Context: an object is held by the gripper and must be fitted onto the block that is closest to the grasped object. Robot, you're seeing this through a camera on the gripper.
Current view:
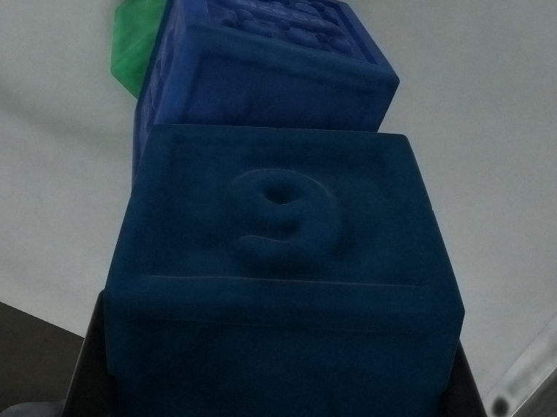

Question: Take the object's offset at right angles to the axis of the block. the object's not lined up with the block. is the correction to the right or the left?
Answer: to the right
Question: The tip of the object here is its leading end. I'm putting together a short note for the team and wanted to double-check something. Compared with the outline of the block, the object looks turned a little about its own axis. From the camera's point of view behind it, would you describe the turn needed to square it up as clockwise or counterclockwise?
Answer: Clockwise
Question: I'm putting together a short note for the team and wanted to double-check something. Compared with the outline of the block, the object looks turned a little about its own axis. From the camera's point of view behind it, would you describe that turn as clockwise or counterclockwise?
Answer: Counterclockwise
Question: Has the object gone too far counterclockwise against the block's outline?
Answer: Yes
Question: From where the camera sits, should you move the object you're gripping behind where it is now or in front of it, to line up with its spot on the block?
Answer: In front
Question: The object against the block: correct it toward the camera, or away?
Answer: toward the camera
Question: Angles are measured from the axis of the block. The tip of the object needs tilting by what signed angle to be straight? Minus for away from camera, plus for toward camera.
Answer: +2°
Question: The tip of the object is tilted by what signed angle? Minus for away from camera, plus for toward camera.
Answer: -2°
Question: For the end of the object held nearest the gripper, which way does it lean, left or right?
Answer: left
